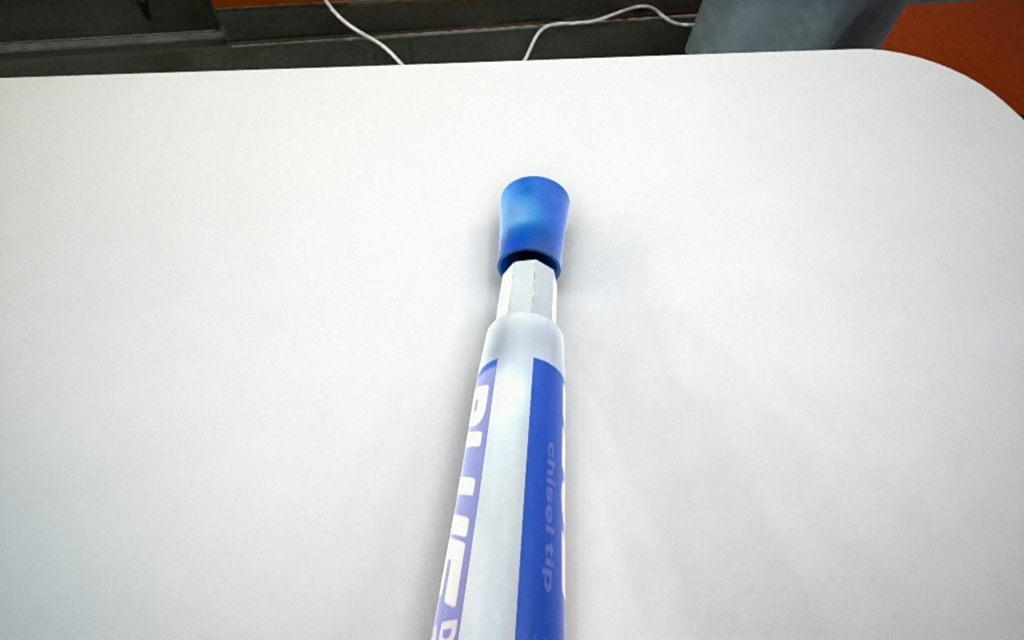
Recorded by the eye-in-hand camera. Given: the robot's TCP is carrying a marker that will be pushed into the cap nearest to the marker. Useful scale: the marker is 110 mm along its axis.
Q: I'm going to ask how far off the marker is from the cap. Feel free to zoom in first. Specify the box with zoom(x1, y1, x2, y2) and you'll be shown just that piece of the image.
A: zoom(370, 180, 690, 500)
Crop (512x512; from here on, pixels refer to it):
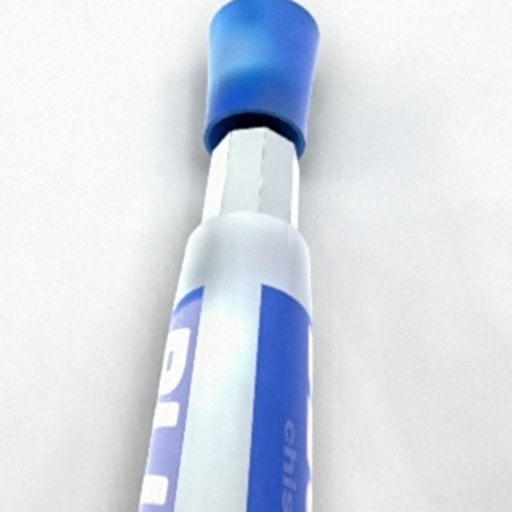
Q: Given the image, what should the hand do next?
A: Tilt the marker's back end 12 deg away from the viewer, pivoting on its leading end. Shift the marker 2.8 mm away from the viewer. Then slide it straight in.
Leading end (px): (255, 161)
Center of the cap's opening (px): (254, 143)
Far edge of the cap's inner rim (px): (251, 171)
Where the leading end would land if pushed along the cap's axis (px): (258, 132)
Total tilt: 12 deg
